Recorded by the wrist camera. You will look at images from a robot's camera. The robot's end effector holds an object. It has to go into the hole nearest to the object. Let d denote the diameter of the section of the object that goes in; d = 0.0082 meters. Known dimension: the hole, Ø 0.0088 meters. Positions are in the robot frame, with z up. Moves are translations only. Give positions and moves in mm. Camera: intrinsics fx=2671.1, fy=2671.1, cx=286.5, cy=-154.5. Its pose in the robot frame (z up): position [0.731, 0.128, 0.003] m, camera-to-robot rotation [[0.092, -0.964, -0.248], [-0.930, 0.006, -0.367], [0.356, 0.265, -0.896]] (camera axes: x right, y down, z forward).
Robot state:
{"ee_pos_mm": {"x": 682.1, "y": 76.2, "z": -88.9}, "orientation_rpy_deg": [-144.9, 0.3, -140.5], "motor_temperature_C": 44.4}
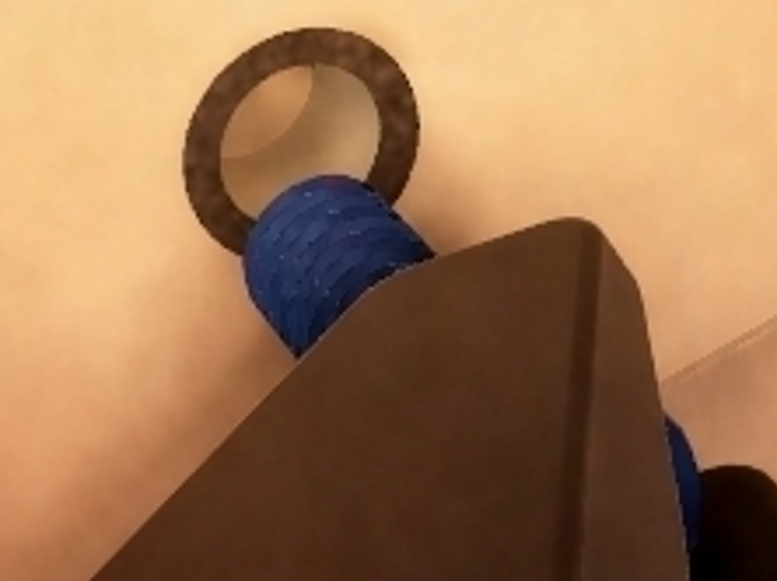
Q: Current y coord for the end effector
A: 76.2

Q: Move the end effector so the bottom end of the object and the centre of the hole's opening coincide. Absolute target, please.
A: {"x": 686.5, "y": 76.5, "z": -91.2}

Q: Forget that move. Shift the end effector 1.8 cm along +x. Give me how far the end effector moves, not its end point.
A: {"x": 18.0, "y": 0.0, "z": 0.0}
